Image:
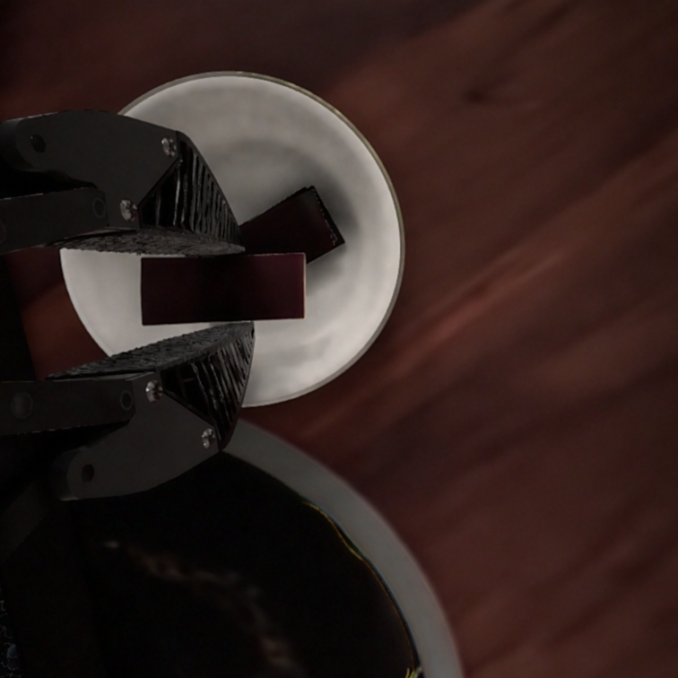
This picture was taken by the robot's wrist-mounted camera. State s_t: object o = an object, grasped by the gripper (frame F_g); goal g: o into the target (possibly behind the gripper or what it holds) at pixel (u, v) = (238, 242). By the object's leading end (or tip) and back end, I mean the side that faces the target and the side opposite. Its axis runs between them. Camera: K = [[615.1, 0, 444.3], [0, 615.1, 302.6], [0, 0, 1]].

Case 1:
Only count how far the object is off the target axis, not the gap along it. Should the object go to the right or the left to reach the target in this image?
The right
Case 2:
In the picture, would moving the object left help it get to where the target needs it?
No
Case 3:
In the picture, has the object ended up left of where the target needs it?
Yes
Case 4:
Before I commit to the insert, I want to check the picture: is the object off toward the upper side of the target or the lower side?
It's off toward the lower side in the picture.
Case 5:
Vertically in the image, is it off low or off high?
Low
